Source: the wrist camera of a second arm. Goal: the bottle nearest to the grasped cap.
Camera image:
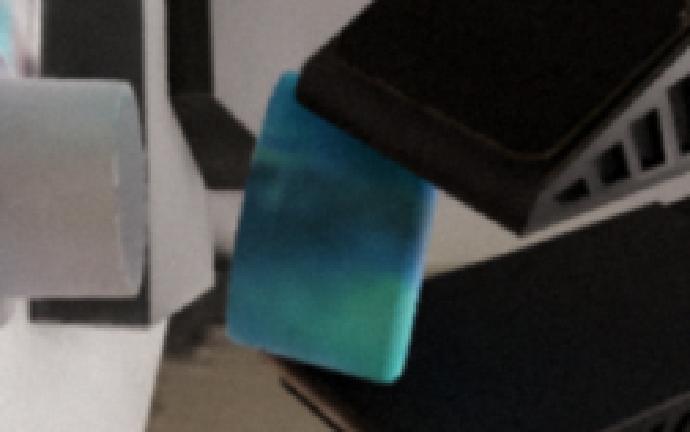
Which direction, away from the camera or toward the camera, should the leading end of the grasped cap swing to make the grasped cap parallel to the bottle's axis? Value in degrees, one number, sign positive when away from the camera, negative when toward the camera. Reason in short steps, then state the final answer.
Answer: If it were straight, the grasped cap would be seen about 87° from end-on
It's seen about 84° from end-on
Its rear end leans 87 - 84 = 3° toward the camera, so its leading end points away from the camera
So: -3
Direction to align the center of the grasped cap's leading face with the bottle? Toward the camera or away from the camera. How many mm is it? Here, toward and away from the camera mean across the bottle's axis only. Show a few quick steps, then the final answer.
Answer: Leading end at (258, 204), bottle at (131, 187)
Gap along the axis ≈ 13.8 mm
Pushed straight on, it lands at (132, 202)
Its miss has a component of 1.0 px away from the camera
Scale that way ≈ 1.27 px/mm
Offset = 1.0 / 1.27 = 0.8 mm
So: Toward, 0.8 mm
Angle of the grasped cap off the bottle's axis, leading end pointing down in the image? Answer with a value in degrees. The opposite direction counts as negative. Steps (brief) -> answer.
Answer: Leading end at (258, 204)
10 mm back along its center line: (355, 228)
If it were straight, that would be at (356, 205)
The difference has a component of 22.2 px down in the image
At about 9.34 px/mm, that's 22.2 / 9.34 = 2.4 mm
Its rear end leans asin(2.4 / 10) = 14° that way, so its leading end points up in the image
So: -14
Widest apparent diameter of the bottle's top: 218 px
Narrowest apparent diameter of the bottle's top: 32 px
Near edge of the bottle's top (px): (113, 186)
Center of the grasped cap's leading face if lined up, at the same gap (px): (257, 188)
